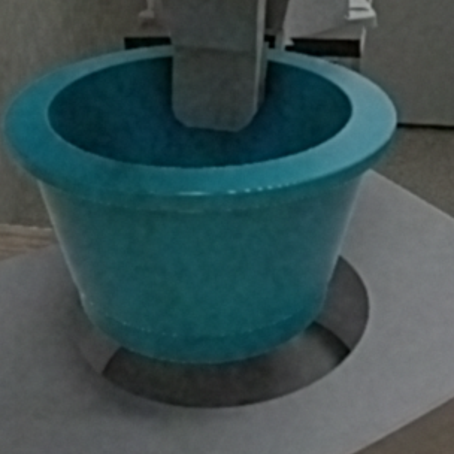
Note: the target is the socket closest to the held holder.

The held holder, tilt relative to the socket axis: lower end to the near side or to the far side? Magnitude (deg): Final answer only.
far side, 1°
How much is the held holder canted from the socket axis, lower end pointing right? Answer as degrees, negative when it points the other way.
-4
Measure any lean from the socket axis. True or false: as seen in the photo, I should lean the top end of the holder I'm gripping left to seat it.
True
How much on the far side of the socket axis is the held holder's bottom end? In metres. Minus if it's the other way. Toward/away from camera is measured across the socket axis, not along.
0.0042
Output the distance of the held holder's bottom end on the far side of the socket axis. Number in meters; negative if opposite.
0.0042
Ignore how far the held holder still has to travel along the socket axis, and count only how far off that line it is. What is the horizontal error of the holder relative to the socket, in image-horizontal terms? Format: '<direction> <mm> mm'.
left 3.3 mm
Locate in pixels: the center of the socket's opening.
(220, 301)
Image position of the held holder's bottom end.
(203, 280)
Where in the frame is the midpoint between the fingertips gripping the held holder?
(230, 111)
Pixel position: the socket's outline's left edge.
(74, 313)
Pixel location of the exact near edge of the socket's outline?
(233, 407)
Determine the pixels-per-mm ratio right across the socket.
4.6
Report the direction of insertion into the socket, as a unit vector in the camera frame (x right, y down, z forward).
[0.03, 0.90, 0.44]
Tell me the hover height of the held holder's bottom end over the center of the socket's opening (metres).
0.0032 m
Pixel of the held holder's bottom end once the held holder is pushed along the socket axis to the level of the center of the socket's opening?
(204, 291)
